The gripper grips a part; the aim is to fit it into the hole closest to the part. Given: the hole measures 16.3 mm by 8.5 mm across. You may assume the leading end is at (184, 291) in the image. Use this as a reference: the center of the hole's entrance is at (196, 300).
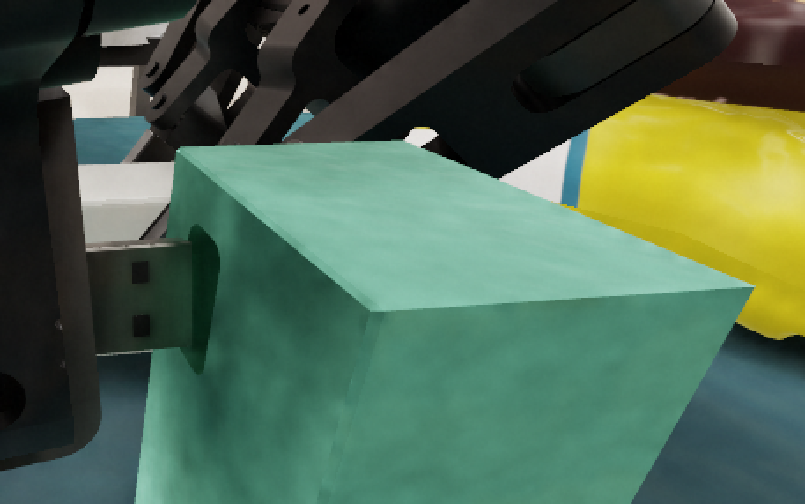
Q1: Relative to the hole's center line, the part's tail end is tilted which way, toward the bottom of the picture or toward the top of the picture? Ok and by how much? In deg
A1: 1° down

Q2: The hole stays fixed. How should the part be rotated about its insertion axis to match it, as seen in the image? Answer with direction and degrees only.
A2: clockwise 17 degrees

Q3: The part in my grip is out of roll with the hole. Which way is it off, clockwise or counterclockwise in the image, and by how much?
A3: Counterclockwise, by 17°.

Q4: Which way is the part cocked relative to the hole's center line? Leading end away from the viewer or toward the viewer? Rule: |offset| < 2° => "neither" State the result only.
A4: neither

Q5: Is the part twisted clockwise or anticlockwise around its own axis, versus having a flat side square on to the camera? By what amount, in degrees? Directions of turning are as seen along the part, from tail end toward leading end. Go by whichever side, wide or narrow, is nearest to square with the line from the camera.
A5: 13° clockwise

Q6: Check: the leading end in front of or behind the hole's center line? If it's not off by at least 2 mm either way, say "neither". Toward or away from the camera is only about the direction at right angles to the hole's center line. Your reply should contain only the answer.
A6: behind

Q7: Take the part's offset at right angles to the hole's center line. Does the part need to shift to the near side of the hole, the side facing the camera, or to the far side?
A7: near

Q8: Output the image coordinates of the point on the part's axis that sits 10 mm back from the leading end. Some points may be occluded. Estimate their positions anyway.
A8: (99, 297)

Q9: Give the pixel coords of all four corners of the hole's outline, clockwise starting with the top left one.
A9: (191, 217), (223, 249), (201, 383), (174, 341)

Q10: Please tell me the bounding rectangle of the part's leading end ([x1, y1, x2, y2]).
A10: [176, 236, 192, 347]

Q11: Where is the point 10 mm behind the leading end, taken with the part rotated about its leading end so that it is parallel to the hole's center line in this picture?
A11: (98, 296)

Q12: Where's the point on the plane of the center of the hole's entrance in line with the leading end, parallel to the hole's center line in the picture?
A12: (186, 290)
